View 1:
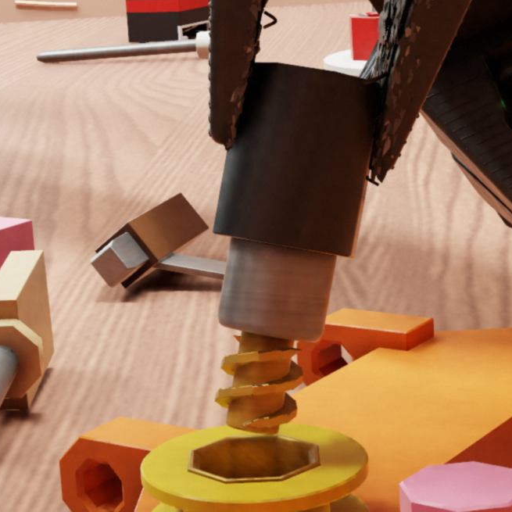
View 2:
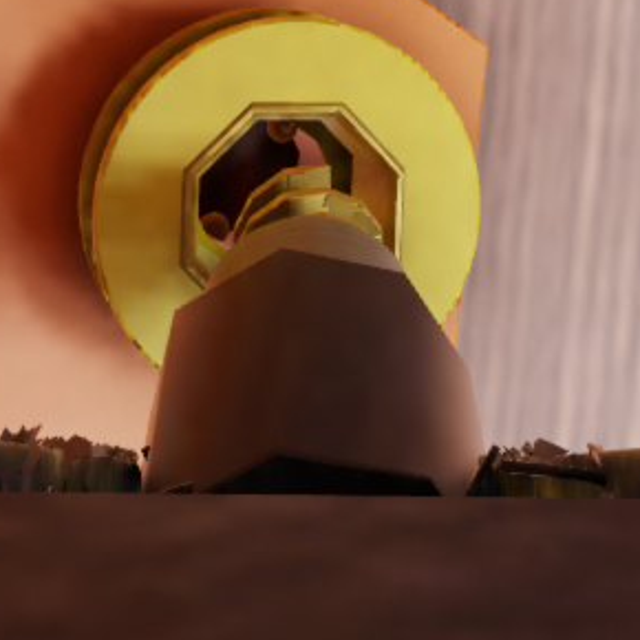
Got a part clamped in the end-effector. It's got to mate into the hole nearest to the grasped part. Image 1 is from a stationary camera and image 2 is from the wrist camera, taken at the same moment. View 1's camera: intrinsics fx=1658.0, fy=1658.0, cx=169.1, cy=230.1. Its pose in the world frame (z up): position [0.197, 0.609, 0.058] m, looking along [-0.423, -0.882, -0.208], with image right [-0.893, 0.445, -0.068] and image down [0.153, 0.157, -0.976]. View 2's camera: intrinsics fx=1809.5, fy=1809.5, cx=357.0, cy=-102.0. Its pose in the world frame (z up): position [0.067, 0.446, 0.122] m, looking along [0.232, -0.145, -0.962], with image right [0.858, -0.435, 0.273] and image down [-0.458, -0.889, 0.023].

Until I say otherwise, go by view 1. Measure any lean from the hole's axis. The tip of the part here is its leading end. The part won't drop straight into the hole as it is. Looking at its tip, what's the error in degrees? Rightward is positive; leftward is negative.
-14°
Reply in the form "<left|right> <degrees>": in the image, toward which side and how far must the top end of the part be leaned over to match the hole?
left 14
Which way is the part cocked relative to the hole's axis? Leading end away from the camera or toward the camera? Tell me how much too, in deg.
toward, 13°
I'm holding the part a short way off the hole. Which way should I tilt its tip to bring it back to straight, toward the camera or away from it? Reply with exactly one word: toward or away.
away
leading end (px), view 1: (251, 429)
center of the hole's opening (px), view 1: (254, 456)
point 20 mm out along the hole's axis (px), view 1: (246, 327)
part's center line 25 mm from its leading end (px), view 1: (280, 264)
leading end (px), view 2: (307, 228)
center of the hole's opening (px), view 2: (294, 217)
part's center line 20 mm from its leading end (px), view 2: (308, 341)
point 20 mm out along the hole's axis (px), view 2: (358, 269)
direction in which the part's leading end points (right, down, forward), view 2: [-0.03, -0.23, 0.97]
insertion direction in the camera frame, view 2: [-0.27, -0.02, 0.96]
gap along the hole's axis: 4.2 mm
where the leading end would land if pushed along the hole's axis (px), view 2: (295, 218)
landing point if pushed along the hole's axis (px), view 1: (253, 456)
